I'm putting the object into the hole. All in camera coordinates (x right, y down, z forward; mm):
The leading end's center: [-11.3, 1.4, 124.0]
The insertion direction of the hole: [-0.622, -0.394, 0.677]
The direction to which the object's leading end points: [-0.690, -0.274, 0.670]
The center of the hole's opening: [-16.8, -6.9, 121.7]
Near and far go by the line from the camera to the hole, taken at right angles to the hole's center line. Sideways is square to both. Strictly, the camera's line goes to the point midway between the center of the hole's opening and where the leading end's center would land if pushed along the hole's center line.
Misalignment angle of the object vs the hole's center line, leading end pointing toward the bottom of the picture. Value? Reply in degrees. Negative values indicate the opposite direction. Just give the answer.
8
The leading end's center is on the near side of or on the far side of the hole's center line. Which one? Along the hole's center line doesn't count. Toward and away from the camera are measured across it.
Far side
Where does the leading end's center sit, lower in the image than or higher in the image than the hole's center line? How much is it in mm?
3.6 mm lower
